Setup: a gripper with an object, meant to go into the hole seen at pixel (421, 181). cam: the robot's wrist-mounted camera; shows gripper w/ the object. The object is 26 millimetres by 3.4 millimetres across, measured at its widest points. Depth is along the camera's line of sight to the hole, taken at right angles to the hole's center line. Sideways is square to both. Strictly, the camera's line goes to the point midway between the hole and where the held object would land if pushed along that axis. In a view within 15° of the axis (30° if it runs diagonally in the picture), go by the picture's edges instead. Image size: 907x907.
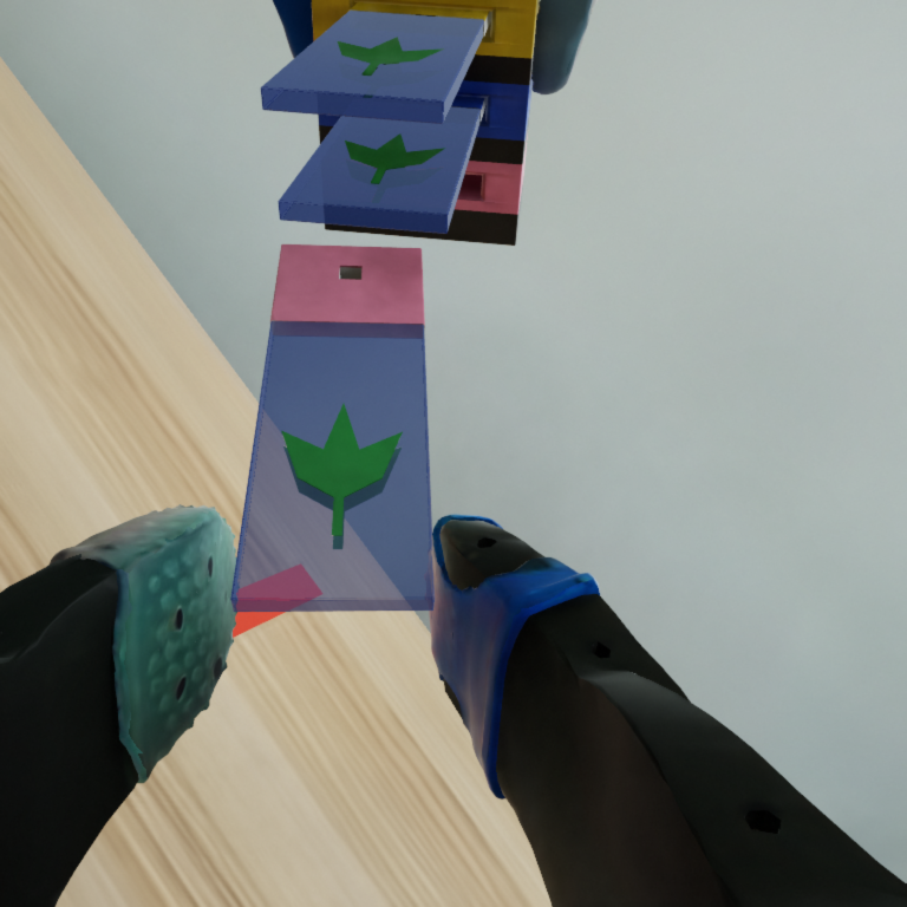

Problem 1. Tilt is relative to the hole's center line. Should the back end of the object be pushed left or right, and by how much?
Left, 14°
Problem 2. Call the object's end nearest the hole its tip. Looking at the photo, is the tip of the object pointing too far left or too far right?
It's pointing too far left.
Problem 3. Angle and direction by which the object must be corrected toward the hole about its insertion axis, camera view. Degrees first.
2° counterclockwise
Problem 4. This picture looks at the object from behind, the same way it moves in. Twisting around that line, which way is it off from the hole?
Clockwise.
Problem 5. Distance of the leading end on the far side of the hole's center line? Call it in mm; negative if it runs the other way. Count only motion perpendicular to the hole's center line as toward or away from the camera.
4.5
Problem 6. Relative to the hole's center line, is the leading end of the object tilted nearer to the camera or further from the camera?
nearer
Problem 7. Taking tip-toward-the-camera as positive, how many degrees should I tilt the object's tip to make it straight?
-5 degrees
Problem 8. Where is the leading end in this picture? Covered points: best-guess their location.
(352, 252)
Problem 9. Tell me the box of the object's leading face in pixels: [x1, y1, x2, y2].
[281, 243, 421, 262]
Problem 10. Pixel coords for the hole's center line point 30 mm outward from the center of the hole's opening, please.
(396, 237)
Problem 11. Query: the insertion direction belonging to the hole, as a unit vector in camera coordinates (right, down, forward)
[0.13, -0.61, 0.78]
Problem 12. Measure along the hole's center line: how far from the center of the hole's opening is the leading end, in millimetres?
35.1 mm
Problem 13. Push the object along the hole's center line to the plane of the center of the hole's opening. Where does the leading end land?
(387, 185)
